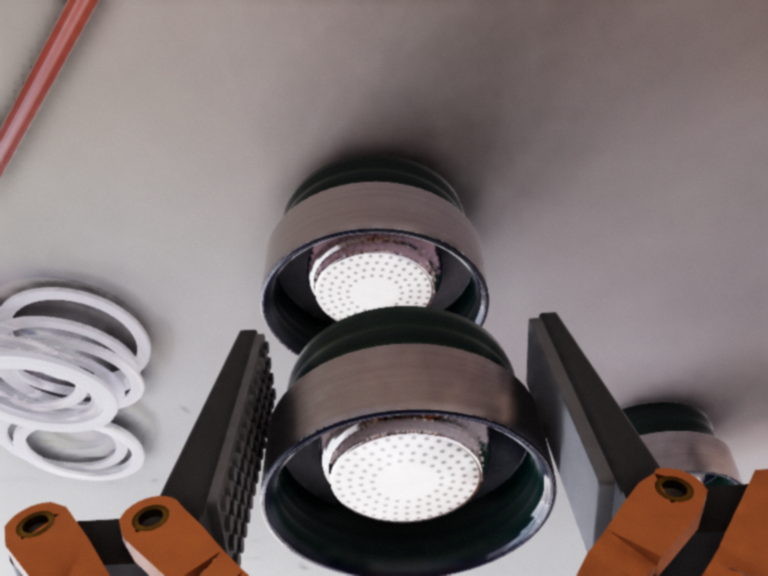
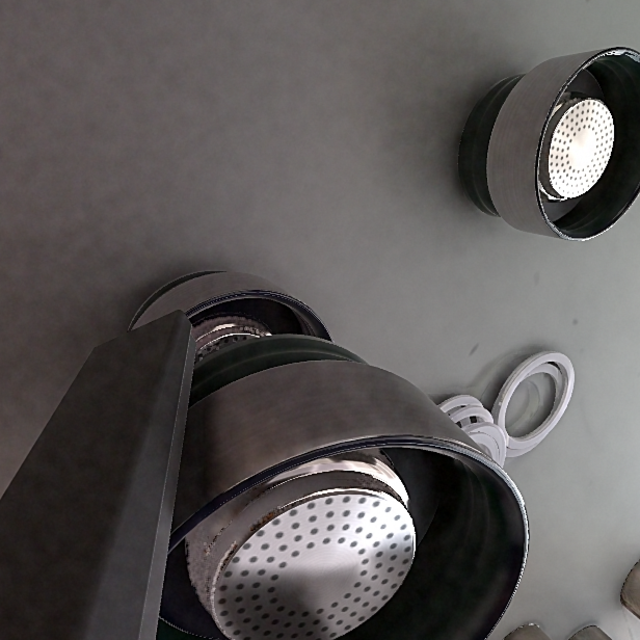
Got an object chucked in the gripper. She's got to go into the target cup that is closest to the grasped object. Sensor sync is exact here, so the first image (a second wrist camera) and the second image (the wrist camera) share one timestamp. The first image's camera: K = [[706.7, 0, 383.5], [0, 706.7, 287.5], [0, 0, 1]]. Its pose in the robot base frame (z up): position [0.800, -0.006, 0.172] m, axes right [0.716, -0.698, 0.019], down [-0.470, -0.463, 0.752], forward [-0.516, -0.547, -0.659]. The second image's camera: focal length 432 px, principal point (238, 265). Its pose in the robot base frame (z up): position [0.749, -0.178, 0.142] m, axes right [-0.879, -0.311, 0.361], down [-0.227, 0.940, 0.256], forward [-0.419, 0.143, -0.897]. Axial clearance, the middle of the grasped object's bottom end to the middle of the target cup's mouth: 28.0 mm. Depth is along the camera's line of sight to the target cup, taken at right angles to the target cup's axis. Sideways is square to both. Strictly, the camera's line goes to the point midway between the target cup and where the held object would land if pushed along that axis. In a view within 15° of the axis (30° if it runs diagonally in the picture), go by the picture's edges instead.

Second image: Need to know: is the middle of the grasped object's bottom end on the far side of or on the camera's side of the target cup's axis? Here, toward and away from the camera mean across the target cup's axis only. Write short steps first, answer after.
The second image: leading end at (267, 448), target cup at (241, 399)
The first image: leading end at (401, 386), target cup at (375, 311)
Let g be the gap along the axis, d the offset away from the second image's camera, and s the offset to the right in the second image
s ≈ -1.4 mm
In the second image it looks 12.2 mm out along the axis: 0.63 g + 0.78 d + 0.01 s = 12.2
In the first image it looks 6.7 mm across the axis (right is positive): -1.0 d + 0.05 s = 6.7
Solving: g = 27.8 mm, d = -6.8 mm
=> camera's side

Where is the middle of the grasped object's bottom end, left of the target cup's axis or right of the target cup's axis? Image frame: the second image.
left
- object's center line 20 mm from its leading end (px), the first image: (404, 446)
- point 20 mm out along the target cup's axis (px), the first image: (375, 366)
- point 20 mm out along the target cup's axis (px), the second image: (270, 441)
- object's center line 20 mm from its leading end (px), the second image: (297, 524)
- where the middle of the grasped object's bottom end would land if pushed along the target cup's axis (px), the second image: (226, 386)
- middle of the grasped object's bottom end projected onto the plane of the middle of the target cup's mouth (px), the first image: (397, 307)

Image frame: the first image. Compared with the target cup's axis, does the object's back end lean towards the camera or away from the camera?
towards

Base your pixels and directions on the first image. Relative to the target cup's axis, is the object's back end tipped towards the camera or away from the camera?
towards
